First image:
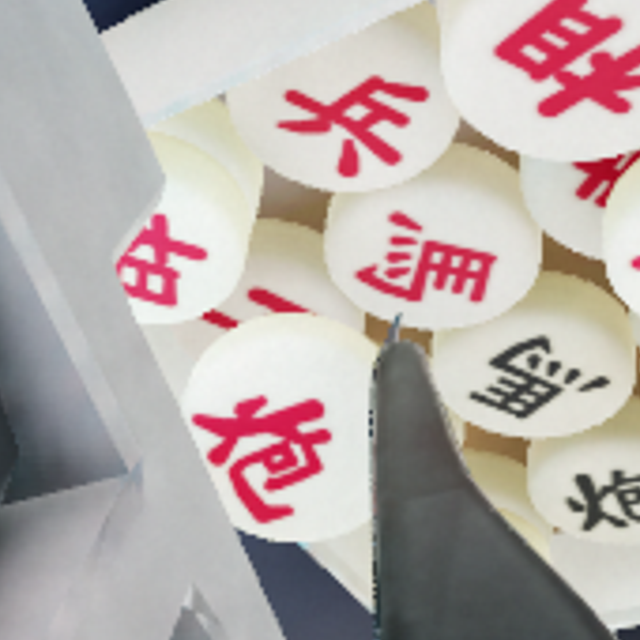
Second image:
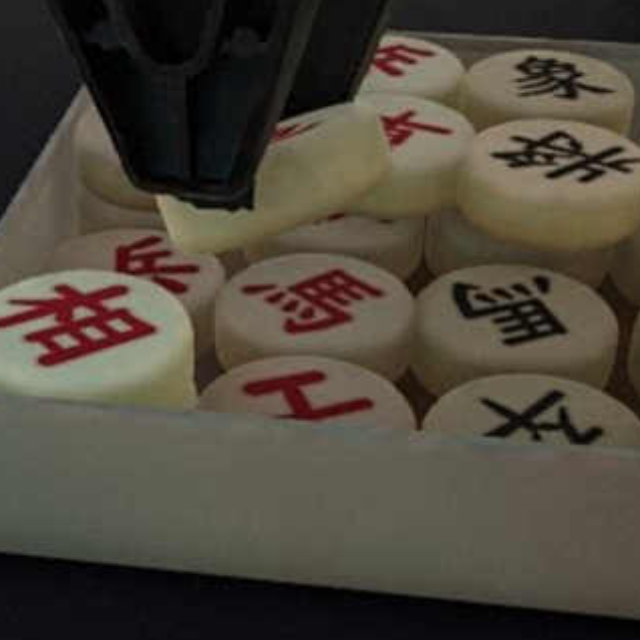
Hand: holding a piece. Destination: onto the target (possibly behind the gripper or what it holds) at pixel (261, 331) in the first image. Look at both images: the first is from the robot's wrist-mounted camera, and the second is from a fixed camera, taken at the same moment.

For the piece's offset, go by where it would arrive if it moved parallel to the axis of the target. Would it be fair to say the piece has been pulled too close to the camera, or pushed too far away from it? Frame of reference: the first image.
pulled

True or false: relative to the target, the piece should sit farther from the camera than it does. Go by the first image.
True

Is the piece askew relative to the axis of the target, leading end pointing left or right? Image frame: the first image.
Right

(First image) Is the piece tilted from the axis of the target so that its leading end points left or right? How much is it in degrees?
3° right

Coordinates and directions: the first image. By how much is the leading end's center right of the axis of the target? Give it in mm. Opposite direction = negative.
5.9

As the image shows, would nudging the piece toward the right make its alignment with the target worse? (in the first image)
Yes

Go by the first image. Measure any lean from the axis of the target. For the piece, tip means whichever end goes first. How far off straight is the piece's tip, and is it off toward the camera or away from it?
27°, away from the camera

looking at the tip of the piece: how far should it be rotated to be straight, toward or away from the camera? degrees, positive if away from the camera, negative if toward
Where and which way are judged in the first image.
-27°
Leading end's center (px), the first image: (297, 411)
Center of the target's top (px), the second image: (302, 410)
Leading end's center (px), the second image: (287, 216)
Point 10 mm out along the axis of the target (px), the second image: (305, 337)
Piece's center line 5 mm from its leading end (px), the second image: (272, 174)
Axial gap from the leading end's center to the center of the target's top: 19.4 mm
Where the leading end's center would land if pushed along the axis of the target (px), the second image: (283, 359)
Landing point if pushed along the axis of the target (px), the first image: (313, 291)

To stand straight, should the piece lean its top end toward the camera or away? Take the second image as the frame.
toward

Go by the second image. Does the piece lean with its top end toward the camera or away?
away
